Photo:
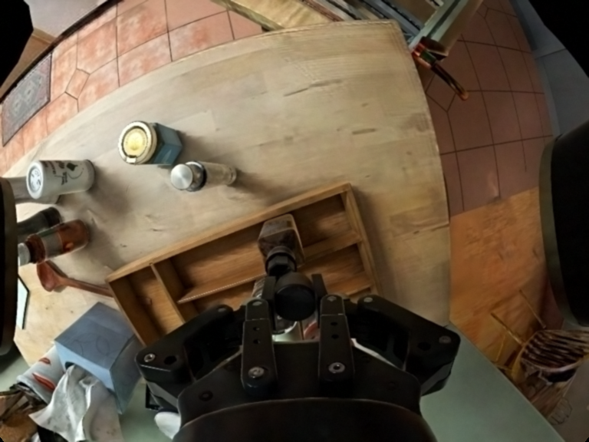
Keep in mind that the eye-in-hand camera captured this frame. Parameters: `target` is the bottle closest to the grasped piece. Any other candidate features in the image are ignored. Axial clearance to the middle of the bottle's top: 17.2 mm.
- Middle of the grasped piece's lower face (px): (294,289)
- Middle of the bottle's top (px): (280,275)
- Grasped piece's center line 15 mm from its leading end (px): (294,299)
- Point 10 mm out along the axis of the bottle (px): (280,281)
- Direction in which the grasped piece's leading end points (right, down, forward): [-0.03, -0.18, 0.98]
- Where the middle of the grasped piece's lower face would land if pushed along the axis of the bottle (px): (293,279)
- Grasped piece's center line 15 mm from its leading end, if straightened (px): (295,299)
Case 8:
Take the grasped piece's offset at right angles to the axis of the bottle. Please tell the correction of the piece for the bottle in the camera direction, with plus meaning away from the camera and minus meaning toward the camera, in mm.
-3 mm
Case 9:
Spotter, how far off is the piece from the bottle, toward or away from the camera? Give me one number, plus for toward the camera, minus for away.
-3 mm
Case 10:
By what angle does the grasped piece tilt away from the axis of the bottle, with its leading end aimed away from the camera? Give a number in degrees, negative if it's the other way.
0
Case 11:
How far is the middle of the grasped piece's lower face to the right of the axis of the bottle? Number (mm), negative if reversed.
9
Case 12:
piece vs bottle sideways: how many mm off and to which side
9 mm, right
